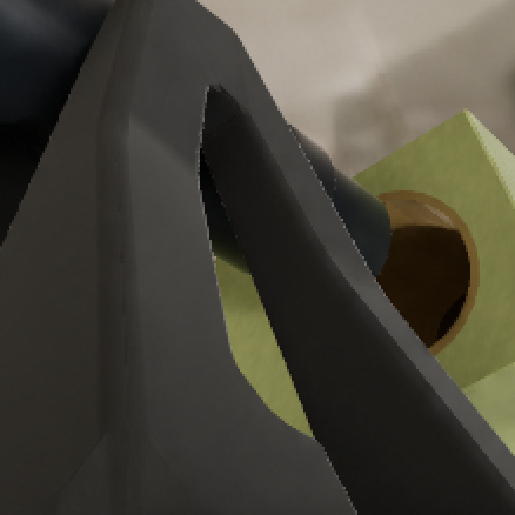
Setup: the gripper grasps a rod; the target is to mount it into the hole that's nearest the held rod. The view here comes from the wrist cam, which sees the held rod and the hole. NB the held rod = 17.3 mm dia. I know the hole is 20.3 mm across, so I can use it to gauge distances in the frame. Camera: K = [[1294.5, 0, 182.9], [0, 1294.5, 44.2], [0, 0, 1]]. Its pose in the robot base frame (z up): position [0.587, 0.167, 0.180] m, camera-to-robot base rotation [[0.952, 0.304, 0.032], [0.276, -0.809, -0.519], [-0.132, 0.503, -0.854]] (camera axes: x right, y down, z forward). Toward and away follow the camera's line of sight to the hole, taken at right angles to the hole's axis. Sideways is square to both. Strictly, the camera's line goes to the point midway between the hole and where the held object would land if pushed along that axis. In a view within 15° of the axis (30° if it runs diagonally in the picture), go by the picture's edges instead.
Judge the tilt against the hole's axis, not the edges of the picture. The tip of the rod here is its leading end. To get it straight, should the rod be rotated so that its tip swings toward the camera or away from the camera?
Away from the camera
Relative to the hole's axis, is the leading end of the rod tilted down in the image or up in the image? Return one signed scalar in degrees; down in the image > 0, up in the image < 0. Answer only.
+0.2
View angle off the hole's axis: 29.6°
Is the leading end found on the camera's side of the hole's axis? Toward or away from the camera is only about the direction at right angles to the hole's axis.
No
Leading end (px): [340, 247]
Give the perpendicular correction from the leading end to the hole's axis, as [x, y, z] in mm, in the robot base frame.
[3.1, 1.3, 2.7]
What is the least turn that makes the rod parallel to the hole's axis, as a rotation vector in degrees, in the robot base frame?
[3, 10, -7]
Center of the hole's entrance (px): [391, 278]
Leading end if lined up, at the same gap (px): [367, 262]
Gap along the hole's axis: 6.8 mm
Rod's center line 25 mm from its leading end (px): [205, 159]
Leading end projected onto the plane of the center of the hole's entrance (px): [364, 264]
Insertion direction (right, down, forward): [0.54, 0.41, 0.73]
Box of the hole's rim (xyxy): [318, 200, 470, 360]
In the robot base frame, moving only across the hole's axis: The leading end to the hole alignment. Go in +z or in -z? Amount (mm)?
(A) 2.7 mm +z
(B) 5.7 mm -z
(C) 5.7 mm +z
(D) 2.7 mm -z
A
